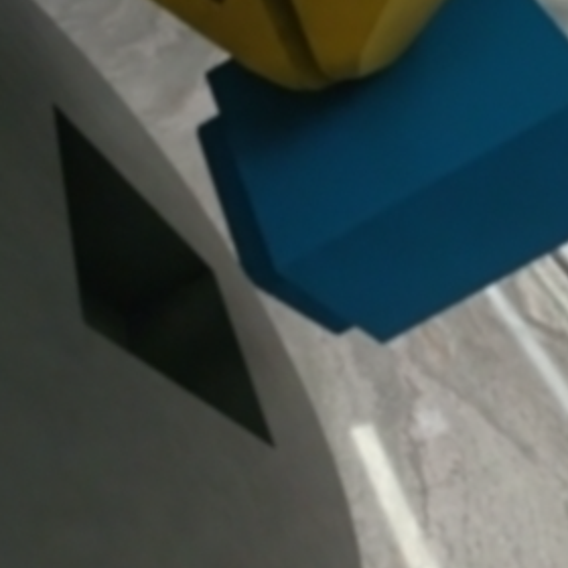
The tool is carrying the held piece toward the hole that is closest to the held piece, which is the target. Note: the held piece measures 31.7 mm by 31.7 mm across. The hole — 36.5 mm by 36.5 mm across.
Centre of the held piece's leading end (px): (272, 238)
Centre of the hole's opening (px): (171, 286)
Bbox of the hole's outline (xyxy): [51, 100, 276, 449]
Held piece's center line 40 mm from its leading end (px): (524, 95)
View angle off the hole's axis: 74°
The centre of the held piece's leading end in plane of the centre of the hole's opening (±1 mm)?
No
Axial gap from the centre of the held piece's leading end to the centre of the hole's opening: 13.5 mm
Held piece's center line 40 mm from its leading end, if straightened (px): (514, 109)
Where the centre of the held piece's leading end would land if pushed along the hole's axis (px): (184, 286)
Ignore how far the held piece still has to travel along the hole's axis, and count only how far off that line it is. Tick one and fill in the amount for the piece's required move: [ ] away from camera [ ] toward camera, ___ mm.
Toward camera, 5.0 mm
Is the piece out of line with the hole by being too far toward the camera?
No
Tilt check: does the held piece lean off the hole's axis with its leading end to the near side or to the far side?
Far side
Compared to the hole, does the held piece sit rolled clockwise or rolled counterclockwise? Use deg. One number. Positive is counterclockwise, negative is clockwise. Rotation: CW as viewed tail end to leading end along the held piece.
9
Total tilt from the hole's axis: 10°
